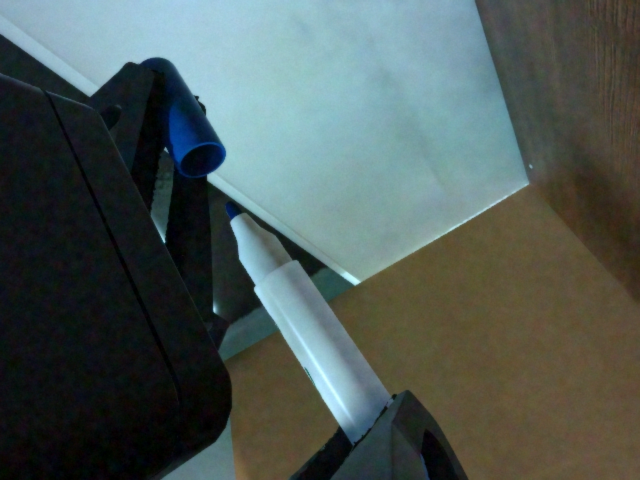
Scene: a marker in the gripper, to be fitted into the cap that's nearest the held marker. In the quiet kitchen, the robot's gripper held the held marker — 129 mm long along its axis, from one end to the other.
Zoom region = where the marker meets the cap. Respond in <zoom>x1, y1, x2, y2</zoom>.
<zoom>140, 100, 300, 260</zoom>
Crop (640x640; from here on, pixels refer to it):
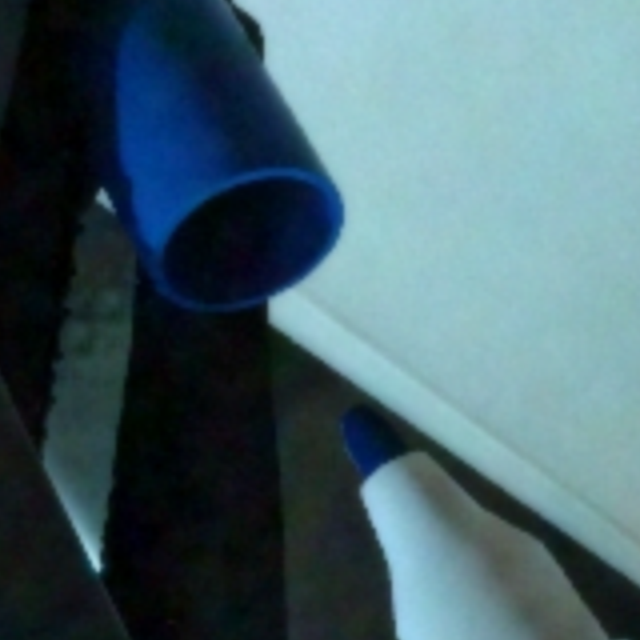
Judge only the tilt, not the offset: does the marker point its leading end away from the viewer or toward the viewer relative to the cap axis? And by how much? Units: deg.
Toward, 8°
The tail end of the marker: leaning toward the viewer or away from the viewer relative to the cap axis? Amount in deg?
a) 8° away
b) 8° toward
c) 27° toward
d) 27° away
a
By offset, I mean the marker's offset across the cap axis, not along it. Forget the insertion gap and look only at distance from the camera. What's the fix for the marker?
Move it toward the camera.
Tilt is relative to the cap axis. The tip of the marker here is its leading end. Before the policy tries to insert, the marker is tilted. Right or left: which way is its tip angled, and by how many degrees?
Left, 4 degrees
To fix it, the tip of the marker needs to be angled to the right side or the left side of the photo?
It needs to be angled to the right side.
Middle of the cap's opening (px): (250, 242)
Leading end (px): (349, 407)
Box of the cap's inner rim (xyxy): [162, 177, 334, 304]
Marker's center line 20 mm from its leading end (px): (489, 618)
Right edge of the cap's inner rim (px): (331, 201)
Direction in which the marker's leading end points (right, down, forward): [-0.56, -0.80, 0.20]
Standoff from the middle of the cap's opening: 12 mm
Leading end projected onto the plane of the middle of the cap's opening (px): (287, 296)
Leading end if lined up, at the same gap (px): (315, 359)
